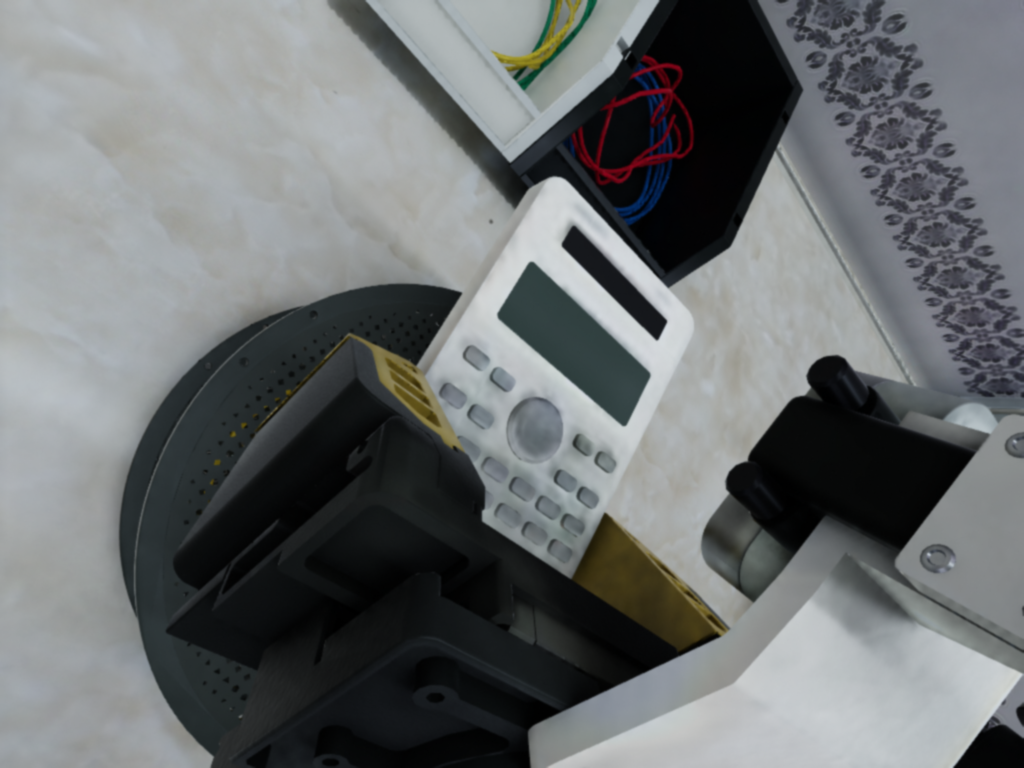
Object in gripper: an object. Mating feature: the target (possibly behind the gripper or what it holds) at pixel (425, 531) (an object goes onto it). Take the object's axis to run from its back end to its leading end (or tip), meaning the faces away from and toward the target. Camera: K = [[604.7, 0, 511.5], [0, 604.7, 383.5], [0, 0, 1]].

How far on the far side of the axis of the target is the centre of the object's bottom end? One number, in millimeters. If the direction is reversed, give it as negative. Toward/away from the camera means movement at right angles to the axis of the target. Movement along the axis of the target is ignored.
-19.7
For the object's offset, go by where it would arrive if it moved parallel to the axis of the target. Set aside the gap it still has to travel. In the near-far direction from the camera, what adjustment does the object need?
Move it farther from the camera.
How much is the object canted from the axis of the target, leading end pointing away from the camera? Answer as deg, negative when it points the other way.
5.2
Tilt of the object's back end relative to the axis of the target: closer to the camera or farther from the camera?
Closer
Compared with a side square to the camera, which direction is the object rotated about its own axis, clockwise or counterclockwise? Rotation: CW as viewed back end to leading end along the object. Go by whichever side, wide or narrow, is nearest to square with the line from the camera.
Clockwise
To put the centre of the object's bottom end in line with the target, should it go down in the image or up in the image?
Down
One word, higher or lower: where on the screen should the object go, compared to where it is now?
lower
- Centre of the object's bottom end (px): [501, 450]
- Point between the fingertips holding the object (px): [502, 456]
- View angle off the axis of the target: 31.3 degrees
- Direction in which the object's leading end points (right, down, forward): [-0.52, 0.02, 0.85]
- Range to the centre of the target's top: 25.4 cm
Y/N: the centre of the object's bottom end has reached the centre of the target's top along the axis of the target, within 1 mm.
No
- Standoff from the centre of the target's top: 62.4 mm
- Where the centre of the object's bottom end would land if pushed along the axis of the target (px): [409, 436]
